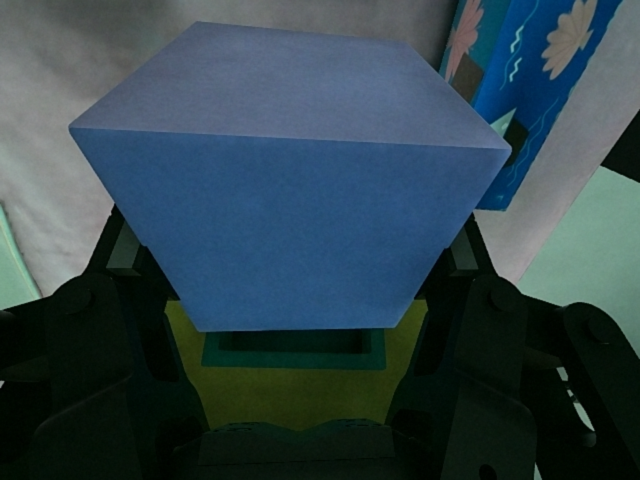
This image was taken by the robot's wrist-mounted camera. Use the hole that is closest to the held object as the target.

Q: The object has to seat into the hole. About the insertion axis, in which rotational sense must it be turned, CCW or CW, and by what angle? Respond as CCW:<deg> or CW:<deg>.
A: CW:3

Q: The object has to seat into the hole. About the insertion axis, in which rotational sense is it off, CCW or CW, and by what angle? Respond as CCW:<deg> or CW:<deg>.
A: CCW:3

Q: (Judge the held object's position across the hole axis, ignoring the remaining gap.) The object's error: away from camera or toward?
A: Away from the camera.

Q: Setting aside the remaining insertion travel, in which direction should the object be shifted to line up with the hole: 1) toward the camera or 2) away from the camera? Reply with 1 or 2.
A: 1

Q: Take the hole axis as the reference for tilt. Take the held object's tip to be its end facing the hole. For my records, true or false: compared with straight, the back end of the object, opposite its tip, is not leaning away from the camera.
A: False

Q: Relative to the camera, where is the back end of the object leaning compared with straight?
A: Away from the camera
